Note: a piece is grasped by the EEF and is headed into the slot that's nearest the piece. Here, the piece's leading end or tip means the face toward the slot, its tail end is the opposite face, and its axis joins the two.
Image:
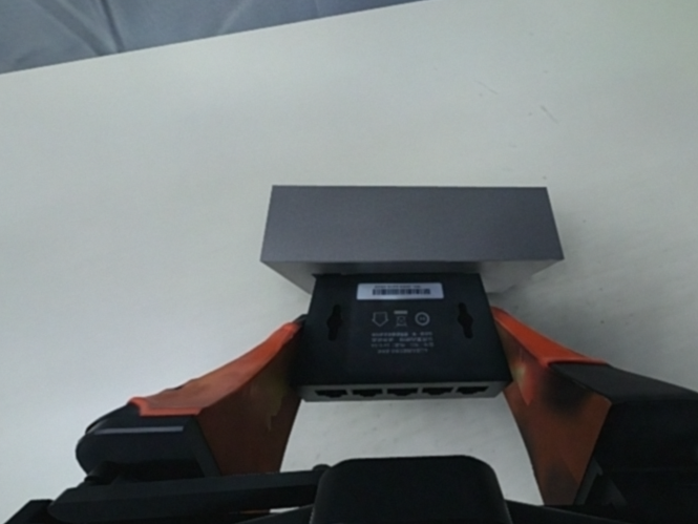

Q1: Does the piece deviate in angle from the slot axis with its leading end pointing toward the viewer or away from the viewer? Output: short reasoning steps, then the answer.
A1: If it were straight, the piece would be seen about 77° from end-on
It's seen about 53° from end-on
Its tail end leans 77 - 53 = 24° toward the viewer, so its leading end points away from the viewer
Answer: away

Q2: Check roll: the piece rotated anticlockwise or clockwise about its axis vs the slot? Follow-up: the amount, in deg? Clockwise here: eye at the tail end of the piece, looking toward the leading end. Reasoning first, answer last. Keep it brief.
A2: Across its leading end, its midline runs from (322, 288) to (474, 286)
Matched to the slot, that would run from (321, 287) to (473, 287)
So it's rolled about 1° anticlockwise
Answer: 1 degree anticlockwise

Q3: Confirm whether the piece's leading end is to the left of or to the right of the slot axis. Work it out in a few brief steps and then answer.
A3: Leading end at (398, 287), slot at (393, 279)
Gap along the axis ≈ 4.9 mm
Pushed straight in, it lands at (398, 278)
Its miss has a component of 5.0 px to the right
Scale that way ≈ 1.83 px/mm
Offset = 5.0 / 1.83 = 2.7 mm
Answer: right

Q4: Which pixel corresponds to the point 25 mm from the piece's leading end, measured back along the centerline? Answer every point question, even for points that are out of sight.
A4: (400, 330)

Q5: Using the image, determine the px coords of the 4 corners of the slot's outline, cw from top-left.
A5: (310, 273), (475, 272), (462, 283), (322, 285)

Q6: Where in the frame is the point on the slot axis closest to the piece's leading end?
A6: (393, 287)
